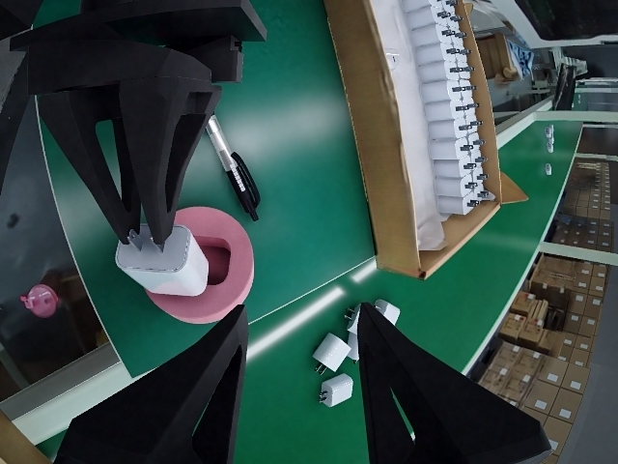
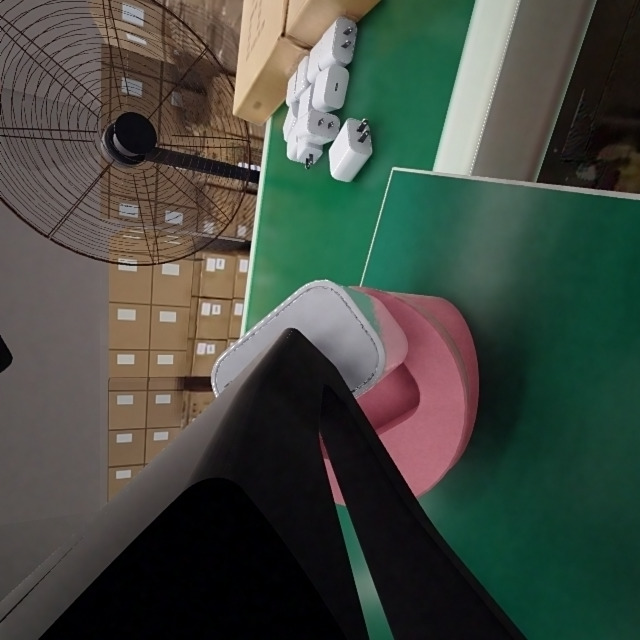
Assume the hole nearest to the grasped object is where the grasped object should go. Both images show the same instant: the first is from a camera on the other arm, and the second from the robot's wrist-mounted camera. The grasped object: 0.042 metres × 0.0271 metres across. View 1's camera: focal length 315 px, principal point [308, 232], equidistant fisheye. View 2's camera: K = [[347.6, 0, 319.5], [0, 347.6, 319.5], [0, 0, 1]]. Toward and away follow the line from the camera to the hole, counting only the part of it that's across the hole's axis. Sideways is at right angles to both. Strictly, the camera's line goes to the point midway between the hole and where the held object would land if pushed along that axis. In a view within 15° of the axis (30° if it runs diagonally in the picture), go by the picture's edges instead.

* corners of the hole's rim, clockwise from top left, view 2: [276, 390], [375, 320], [432, 405], [320, 468]
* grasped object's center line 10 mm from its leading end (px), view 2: [334, 356]
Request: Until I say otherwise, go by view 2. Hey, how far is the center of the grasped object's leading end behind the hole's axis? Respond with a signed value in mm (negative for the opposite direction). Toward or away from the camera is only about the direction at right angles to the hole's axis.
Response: -7.0
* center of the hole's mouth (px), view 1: [194, 258]
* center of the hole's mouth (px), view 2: [346, 397]
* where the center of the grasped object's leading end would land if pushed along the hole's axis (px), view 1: [177, 275]
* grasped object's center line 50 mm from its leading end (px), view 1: [146, 240]
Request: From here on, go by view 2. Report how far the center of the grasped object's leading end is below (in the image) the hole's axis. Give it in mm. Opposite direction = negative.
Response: -13.8
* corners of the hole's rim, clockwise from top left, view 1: [165, 232], [232, 239], [226, 286], [155, 278]
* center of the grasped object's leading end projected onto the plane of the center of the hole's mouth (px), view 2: [346, 353]
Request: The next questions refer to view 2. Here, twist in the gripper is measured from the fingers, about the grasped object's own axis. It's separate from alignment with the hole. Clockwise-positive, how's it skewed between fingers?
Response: -3°
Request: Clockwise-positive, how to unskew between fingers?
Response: +3°
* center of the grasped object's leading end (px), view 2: [343, 354]
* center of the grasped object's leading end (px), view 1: [176, 274]
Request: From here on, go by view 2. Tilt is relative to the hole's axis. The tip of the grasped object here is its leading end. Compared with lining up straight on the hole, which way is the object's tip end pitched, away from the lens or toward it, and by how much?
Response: Away from the lens, 4°
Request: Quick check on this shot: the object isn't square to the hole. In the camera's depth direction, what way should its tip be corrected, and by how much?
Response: Toward the camera, 4°
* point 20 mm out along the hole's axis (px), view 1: [187, 246]
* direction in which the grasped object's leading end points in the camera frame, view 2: [0.35, 0.01, 0.94]
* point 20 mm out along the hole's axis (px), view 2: [323, 411]
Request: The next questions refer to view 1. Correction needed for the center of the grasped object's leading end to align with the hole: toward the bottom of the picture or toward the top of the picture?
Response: up
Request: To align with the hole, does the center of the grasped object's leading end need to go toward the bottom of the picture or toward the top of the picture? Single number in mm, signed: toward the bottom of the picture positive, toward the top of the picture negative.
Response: -12.5
